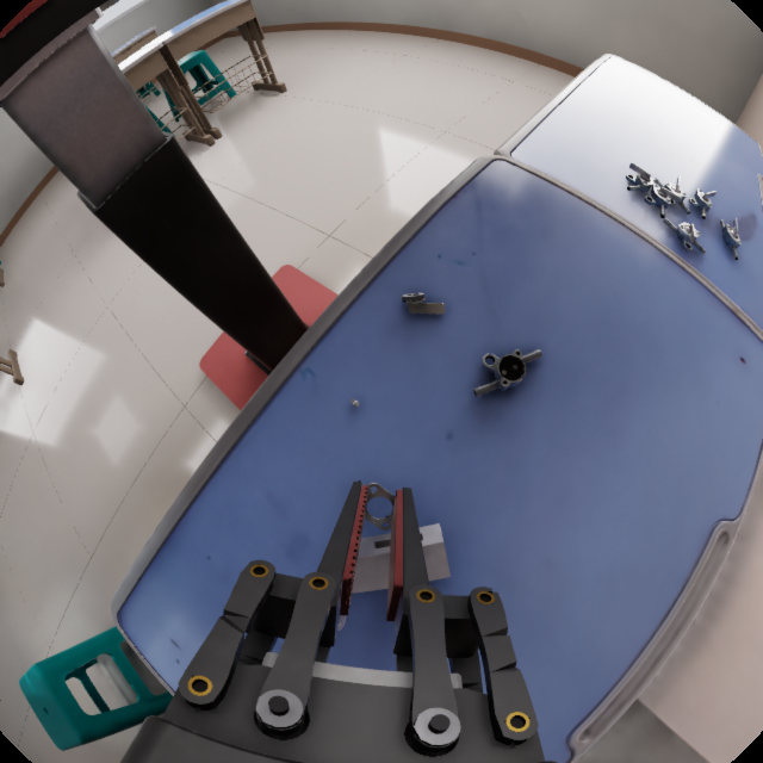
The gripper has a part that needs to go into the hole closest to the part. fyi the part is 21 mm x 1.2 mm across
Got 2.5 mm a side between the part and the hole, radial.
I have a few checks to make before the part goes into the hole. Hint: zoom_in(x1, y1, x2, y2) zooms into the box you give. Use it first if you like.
zoom_in(330, 450, 450, 570)
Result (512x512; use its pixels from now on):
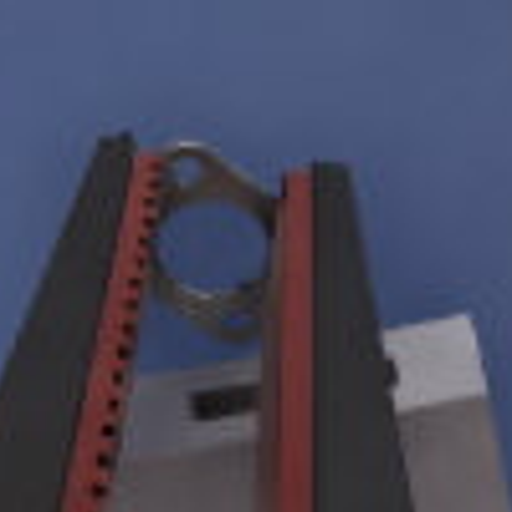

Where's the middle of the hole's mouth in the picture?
(291, 390)

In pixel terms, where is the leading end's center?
(243, 343)

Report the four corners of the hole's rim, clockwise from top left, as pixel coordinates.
(188, 394), (395, 355), (399, 384), (186, 423)

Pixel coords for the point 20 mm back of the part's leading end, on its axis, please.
(201, 214)

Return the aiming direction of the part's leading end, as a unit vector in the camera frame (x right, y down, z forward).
[0.26, 0.95, 0.18]

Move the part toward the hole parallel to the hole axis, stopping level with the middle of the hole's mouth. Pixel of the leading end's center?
(247, 354)

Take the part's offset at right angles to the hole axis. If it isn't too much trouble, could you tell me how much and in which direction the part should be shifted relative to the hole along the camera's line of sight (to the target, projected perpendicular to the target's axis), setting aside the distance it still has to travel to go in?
10.2 mm toward the camera

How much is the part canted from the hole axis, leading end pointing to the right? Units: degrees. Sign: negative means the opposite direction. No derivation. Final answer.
1

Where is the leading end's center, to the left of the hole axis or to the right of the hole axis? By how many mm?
4.0 mm left
